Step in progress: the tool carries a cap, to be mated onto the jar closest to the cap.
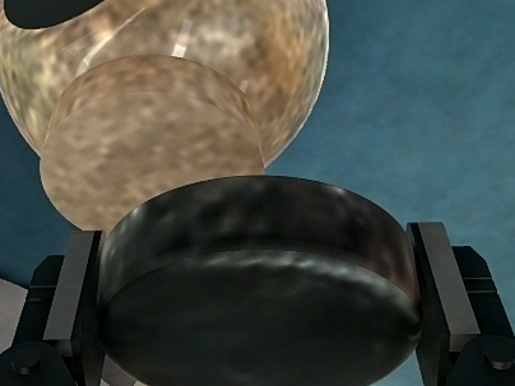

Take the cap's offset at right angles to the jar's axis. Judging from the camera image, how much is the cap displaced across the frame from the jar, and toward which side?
23 mm toward the right
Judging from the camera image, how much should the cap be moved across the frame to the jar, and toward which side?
23 mm toward the left
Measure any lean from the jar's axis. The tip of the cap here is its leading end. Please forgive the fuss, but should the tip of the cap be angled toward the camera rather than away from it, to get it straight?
No
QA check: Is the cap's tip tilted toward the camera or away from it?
The tip is tilted 6° toward the camera.
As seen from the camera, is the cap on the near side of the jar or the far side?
near
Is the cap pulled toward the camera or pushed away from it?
pulled
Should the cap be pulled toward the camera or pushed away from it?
pushed
